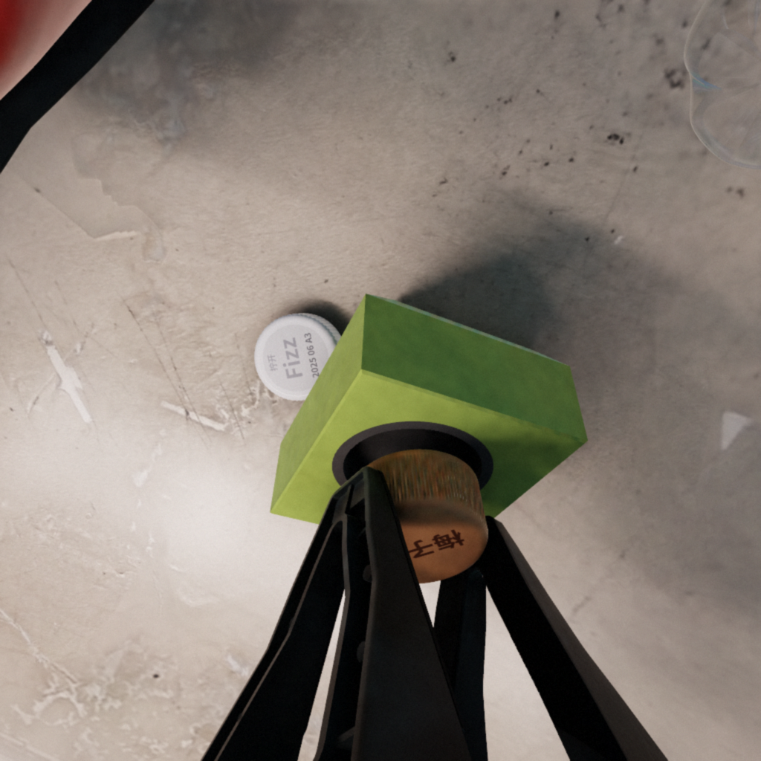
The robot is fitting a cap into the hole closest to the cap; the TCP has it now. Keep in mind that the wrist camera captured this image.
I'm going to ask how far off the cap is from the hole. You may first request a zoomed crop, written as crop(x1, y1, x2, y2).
crop(300, 340, 570, 610)
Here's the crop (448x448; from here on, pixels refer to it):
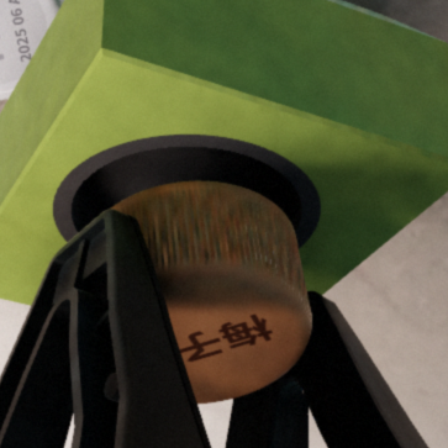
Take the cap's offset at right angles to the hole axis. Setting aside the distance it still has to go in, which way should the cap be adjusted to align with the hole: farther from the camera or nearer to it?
Nearer
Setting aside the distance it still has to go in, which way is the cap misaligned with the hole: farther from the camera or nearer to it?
Farther
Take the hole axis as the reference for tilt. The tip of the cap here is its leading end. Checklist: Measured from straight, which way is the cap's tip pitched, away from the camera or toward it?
The tip is pitched 8° away from the camera.
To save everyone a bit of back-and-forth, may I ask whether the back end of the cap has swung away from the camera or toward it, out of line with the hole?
Toward
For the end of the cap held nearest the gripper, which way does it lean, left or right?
right
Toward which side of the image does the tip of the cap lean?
Left
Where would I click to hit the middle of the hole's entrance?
(185, 215)
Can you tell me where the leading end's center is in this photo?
(189, 254)
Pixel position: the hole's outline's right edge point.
(301, 214)
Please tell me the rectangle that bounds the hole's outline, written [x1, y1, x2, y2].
[71, 146, 301, 274]
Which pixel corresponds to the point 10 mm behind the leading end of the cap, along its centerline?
(195, 313)
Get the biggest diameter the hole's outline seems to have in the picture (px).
230
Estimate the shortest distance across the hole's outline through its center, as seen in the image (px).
127
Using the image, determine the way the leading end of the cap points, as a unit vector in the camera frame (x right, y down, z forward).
[-0.05, -0.65, 0.76]
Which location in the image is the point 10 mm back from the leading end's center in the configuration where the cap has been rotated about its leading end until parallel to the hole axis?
(190, 319)
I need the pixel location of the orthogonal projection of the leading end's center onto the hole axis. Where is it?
(186, 251)
